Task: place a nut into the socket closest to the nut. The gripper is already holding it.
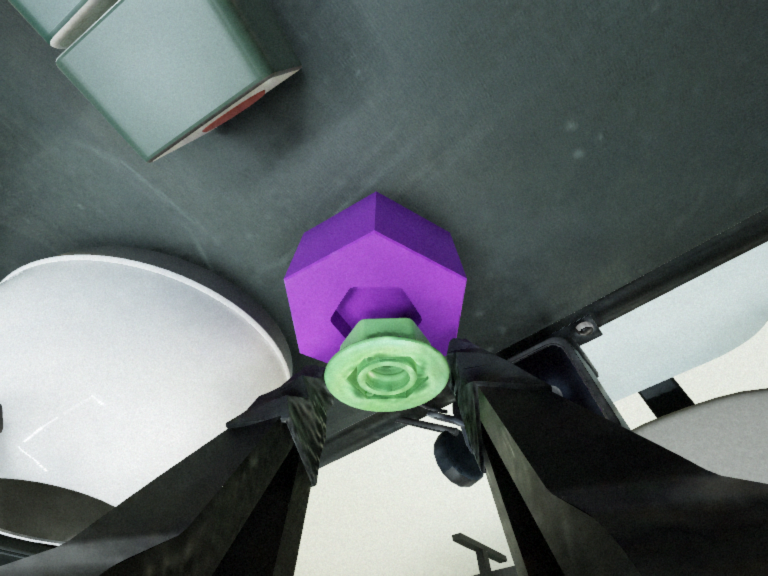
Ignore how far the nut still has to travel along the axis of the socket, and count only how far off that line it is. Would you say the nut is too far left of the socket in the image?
No
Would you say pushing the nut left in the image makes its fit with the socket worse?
No
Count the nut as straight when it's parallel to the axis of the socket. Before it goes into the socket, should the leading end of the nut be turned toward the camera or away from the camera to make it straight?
away
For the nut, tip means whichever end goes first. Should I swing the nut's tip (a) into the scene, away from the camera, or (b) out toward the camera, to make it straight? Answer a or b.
a
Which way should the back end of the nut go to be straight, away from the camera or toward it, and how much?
Toward the camera, 5 degrees.
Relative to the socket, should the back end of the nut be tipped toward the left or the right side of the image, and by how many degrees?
Toward the left side, 2 degrees
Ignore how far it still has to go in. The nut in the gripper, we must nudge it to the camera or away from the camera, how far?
To the camera, 1 mm.
